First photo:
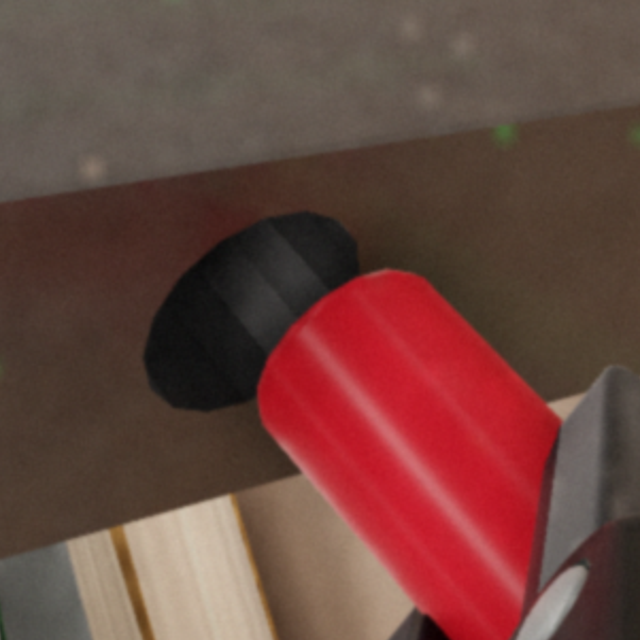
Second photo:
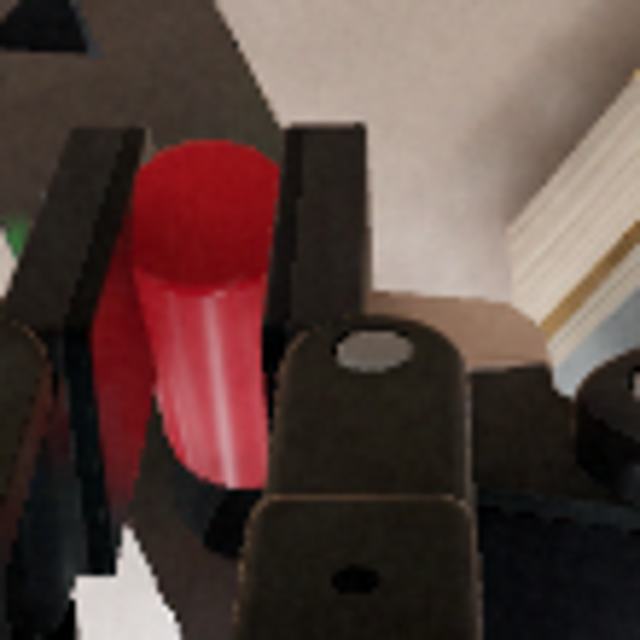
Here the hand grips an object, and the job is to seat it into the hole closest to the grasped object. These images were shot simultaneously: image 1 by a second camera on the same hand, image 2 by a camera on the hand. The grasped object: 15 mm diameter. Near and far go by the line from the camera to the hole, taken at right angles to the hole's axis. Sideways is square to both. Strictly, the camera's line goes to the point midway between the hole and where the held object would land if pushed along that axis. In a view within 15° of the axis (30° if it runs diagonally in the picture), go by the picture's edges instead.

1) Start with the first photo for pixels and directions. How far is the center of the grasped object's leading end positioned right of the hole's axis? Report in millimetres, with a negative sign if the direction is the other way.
3.0
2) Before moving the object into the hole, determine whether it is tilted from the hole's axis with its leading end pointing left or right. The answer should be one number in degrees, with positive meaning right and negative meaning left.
-1
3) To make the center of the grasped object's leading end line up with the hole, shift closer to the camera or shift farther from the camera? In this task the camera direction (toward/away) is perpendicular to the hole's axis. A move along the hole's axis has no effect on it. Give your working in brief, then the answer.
The first photo: leading end at [336, 343], hole at [255, 314]
The second photo: leading end at [246, 425], hole at [262, 482]
Let g be the gap along the axis, d the offset away from the first photo's camera, and s the offset to the right in the first photo
s ≈ 3.0 mm
In the first photo it looks 5.2 mm out along the axis: 0.8 g + 0.6 d - 0.01 s = 5.2
In the second photo it looks 0.2 mm across the axis (right is positive): 0.64 d - 0.77 s = 0.2
Solving: g = 3.6 mm, d = 3.9 mm
Answer: closer
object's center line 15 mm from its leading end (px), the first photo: [472, 493]
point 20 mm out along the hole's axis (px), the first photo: [419, 512]
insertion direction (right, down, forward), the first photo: [-0.57, -0.55, 0.62]
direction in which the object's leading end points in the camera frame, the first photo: [-0.62, -0.59, 0.53]
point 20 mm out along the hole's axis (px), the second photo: [240, 414]
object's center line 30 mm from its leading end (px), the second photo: [218, 271]
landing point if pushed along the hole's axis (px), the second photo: [250, 437]
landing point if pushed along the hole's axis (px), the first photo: [309, 311]
